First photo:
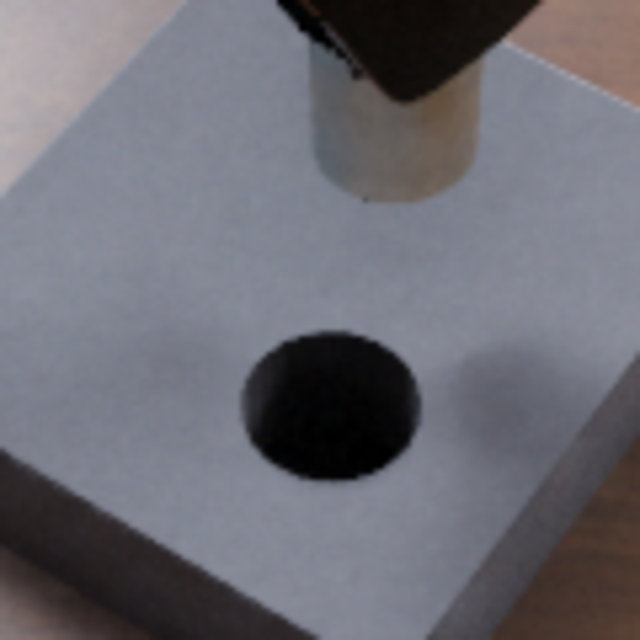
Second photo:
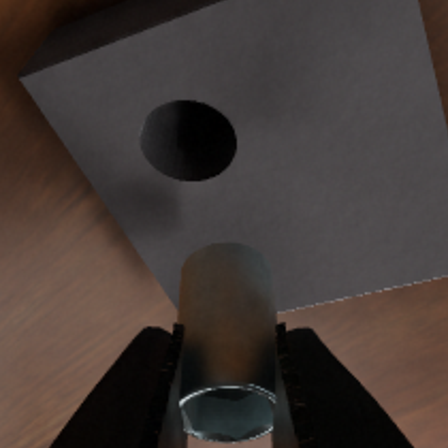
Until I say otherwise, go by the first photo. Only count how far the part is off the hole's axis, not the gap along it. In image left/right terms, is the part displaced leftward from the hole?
No

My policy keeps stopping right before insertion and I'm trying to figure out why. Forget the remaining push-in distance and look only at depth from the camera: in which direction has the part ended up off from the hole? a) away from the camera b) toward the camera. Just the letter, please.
a

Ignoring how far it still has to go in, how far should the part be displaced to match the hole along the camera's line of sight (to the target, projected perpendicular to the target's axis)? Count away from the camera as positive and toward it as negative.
-11 mm

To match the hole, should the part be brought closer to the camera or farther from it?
Closer
